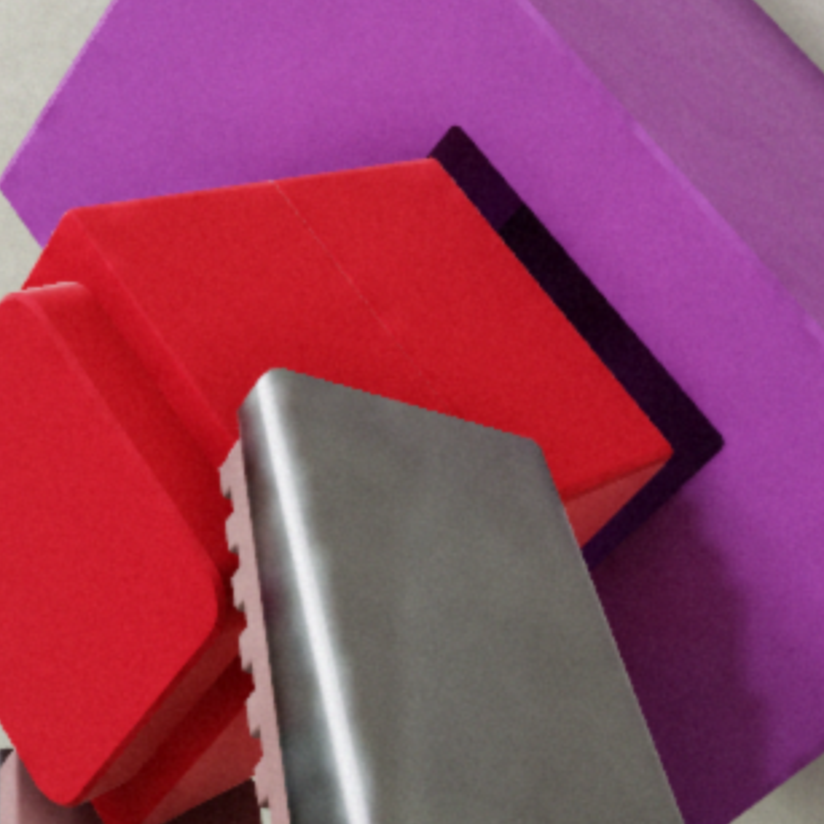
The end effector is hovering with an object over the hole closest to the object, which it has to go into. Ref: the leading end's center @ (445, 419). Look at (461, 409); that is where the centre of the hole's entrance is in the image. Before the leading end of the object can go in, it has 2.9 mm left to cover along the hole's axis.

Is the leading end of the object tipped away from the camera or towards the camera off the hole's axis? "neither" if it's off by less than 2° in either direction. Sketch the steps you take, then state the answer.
If it were straight, the object would be seen about 36° from end-on
It's seen about 41° from end-on
Its tail end leans 41 - 36 = 5° away from the camera, so its leading end points towards the camera
Answer: towards

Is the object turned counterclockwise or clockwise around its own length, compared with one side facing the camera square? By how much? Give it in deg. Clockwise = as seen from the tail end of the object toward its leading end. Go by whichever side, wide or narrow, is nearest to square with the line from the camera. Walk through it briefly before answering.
Across its leading end, its midline runs from (339, 280) to (560, 569)
Square to the camera, that would run from (386, 242) to (505, 600)
So it's rolled about 25° counterclockwise
Answer: counterclockwise, 25°

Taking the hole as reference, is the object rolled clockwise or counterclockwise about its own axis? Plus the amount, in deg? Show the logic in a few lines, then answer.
Across its leading end, its midline runs from (339, 280) to (560, 569)
Matched to the hole, that would run from (340, 279) to (558, 571)
So it's rolled about 1° counterclockwise
Answer: counterclockwise, 1°

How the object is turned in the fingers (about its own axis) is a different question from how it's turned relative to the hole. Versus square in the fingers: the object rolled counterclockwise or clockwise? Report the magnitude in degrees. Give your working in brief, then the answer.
Across its leading end, its midline runs from (339, 280) to (560, 569)
Square in the fingers, that would run from (337, 283) to (562, 567)
So it's rolled about 1° clockwise
Answer: clockwise, 1°

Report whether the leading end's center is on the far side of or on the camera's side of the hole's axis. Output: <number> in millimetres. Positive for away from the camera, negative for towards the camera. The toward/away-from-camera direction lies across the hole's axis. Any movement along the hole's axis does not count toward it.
-0.2

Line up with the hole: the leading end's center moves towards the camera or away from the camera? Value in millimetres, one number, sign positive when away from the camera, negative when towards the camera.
0.2
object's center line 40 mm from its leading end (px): (74, 542)
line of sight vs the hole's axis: 36°
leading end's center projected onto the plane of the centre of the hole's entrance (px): (464, 413)
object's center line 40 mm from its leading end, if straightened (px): (103, 534)
